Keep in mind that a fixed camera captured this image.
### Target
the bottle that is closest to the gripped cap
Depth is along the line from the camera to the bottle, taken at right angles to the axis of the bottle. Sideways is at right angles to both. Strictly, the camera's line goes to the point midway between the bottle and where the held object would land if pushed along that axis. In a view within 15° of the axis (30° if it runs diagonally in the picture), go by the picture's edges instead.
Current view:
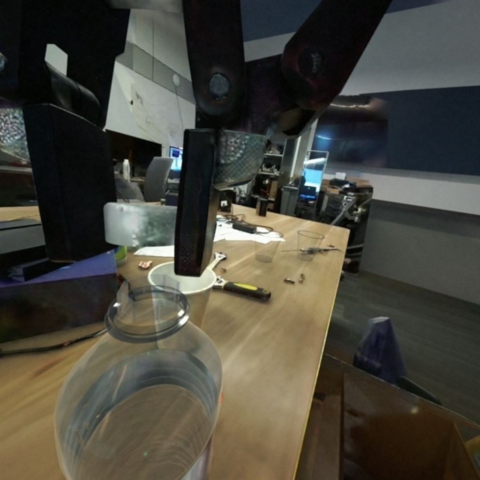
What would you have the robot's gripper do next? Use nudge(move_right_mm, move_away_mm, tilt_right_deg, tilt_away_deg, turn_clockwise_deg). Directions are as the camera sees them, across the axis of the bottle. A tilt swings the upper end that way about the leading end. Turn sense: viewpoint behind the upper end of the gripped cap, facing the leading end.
nudge(0.3, 0.0, 1, -9, 0)
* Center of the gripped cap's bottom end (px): x=150, y=239
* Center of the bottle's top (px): x=151, y=287
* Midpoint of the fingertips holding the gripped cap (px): x=141, y=261
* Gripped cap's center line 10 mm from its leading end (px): x=151, y=209
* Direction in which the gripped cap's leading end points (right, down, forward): [-0.07, 0.99, 0.15]
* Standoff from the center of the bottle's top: 18.4 mm
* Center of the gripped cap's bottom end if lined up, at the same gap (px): x=151, y=239
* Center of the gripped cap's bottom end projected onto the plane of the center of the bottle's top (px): x=150, y=287
